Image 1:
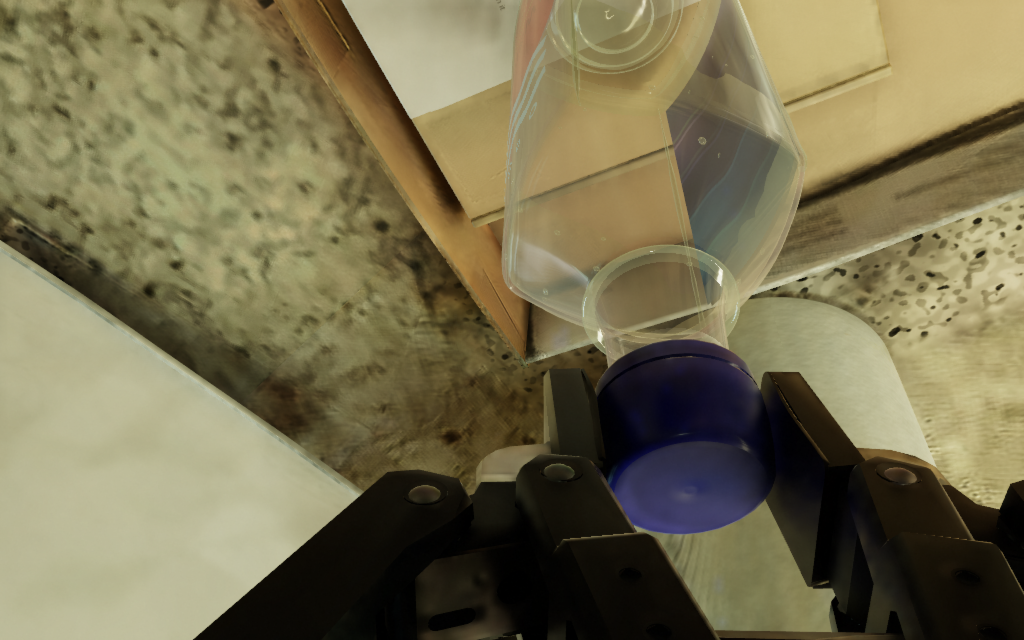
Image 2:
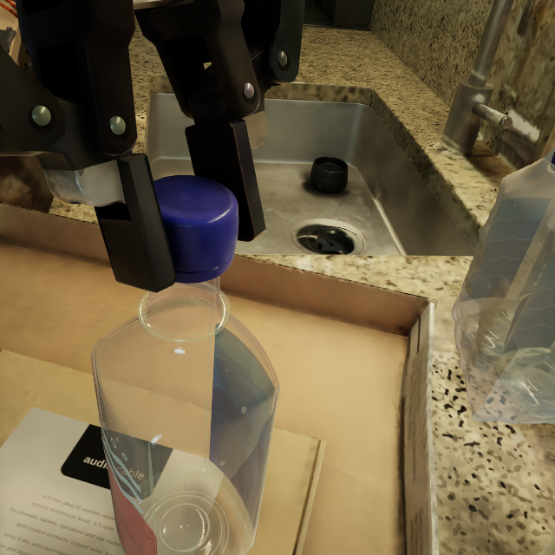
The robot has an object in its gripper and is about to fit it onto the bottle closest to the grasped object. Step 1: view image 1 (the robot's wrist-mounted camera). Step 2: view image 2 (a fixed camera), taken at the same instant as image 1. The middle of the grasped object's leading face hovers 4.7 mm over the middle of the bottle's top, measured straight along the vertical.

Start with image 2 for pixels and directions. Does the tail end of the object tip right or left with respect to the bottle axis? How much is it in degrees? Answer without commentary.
Right, 2.6°
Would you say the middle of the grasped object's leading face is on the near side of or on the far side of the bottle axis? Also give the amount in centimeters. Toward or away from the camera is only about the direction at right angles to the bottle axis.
Near side, 0.05 cm
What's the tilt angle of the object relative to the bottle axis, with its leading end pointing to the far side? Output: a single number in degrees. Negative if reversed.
0.4
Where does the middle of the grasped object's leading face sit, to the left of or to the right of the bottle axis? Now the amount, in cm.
Right, 0.05 cm
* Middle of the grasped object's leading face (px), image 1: (672, 394)
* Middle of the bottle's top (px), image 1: (670, 373)
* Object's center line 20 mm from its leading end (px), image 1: (688, 481)
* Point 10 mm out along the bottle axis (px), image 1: (676, 412)
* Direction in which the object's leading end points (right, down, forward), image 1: [0.00, -0.68, 0.73]
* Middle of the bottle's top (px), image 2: (184, 266)
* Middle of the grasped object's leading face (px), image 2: (186, 255)
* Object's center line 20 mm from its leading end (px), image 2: (189, 201)
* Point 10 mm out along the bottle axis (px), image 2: (184, 240)
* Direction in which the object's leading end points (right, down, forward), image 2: [-0.15, 0.78, 0.61]
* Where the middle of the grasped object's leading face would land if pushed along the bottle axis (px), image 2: (186, 266)
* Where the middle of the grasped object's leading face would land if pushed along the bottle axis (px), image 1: (670, 376)
